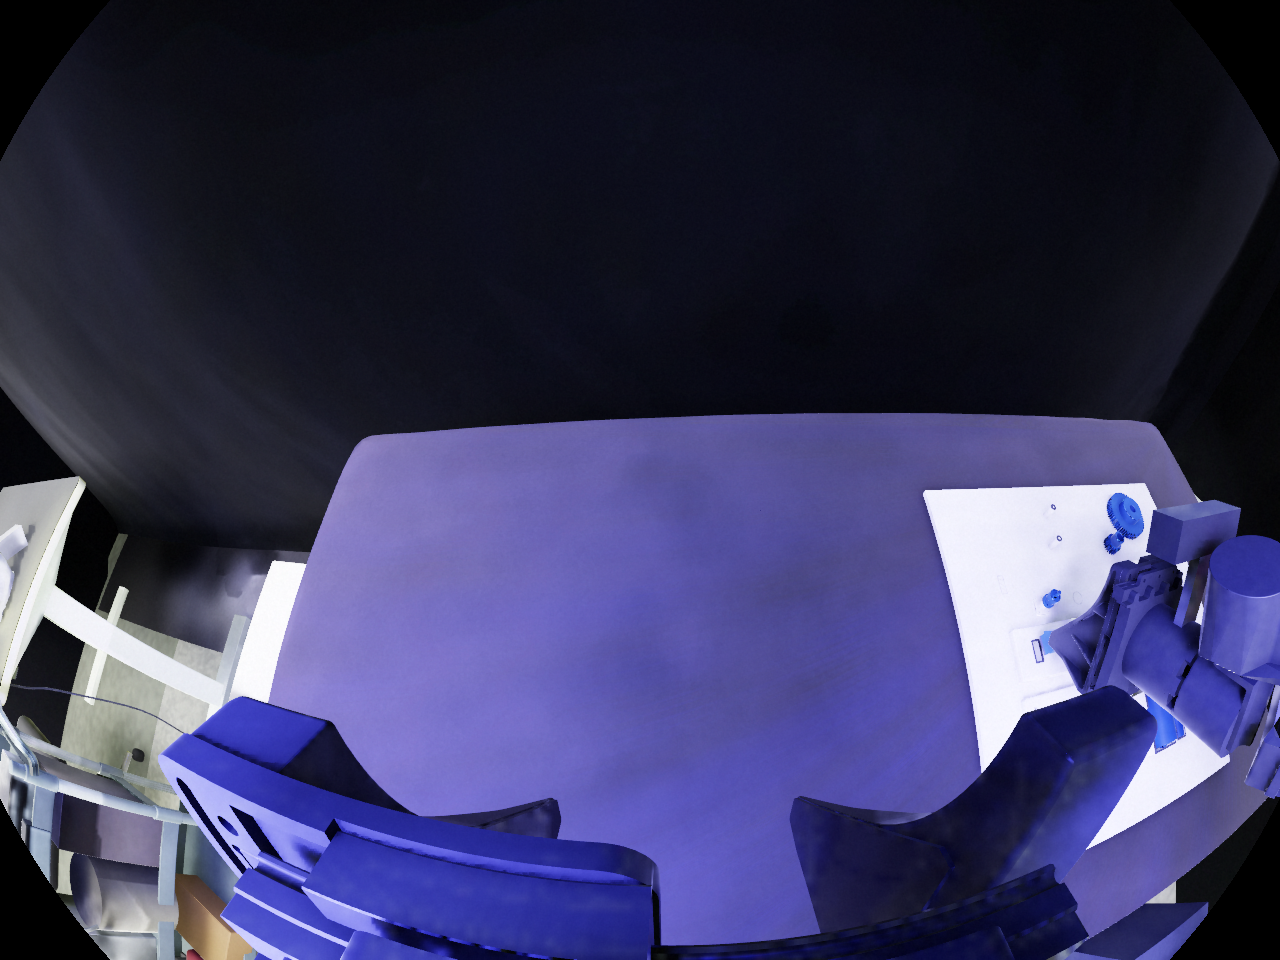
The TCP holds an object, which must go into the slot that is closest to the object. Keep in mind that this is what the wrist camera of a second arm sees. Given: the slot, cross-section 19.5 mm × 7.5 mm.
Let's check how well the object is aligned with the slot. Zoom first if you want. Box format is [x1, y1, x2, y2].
[980, 590, 1080, 690]
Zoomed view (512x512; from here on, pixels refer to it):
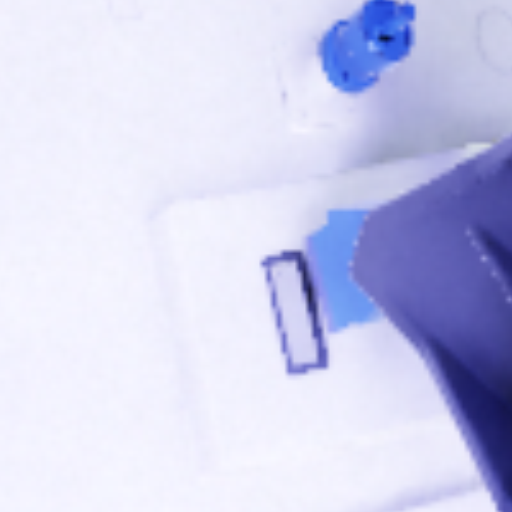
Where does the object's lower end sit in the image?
(329, 283)
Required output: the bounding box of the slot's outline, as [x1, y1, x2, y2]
[269, 258, 321, 366]
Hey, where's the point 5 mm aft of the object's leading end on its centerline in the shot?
(345, 273)
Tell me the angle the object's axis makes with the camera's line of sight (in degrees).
43
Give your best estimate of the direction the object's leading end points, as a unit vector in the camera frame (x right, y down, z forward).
[0.08, 0.59, 0.80]
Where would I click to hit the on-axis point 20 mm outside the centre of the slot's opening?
(358, 273)
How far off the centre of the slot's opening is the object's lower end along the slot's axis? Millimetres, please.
13 mm
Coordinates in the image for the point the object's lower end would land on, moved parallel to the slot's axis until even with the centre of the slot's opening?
(289, 308)
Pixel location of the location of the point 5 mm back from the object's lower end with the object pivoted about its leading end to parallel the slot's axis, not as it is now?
(345, 273)
